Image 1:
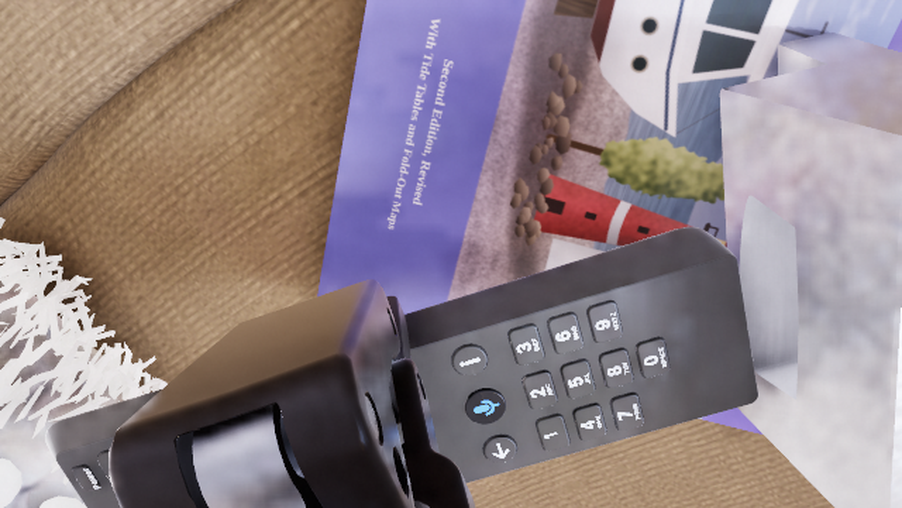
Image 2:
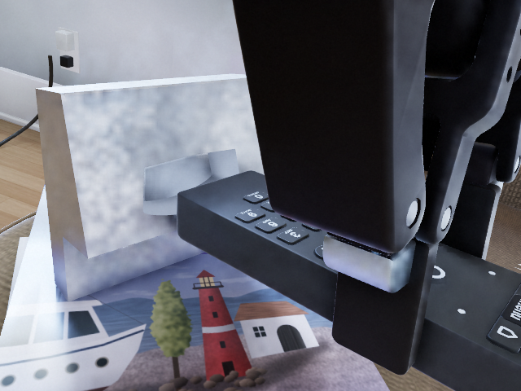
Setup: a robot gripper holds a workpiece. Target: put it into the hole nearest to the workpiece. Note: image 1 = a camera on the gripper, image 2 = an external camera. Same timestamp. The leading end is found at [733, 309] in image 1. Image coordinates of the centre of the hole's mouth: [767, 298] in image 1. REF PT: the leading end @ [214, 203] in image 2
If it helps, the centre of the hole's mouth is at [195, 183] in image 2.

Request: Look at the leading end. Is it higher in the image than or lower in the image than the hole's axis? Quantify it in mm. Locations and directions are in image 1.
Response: Lower, 1 mm
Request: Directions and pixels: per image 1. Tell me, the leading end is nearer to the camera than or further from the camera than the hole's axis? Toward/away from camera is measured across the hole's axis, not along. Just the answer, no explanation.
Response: Further
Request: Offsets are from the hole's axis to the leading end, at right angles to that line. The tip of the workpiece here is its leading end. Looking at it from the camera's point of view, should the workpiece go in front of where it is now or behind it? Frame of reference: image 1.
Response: front
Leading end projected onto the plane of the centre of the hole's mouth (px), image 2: [209, 201]
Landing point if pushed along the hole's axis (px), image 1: [746, 306]
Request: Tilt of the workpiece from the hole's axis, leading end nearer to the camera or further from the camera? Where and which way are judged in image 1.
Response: Nearer
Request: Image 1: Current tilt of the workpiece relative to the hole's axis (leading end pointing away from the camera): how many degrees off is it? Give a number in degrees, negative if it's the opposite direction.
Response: -8
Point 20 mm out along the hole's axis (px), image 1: [688, 318]
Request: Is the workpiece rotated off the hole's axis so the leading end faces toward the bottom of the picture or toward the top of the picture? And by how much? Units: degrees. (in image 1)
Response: Up, 2°
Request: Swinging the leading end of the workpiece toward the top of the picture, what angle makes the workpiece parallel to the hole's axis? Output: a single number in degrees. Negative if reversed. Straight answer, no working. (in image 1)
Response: -2
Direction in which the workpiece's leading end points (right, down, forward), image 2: [-0.74, -0.30, 0.60]
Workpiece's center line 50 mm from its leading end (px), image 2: [307, 246]
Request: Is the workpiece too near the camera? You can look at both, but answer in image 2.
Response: No
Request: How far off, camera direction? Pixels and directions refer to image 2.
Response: 11 mm too far from the camera.
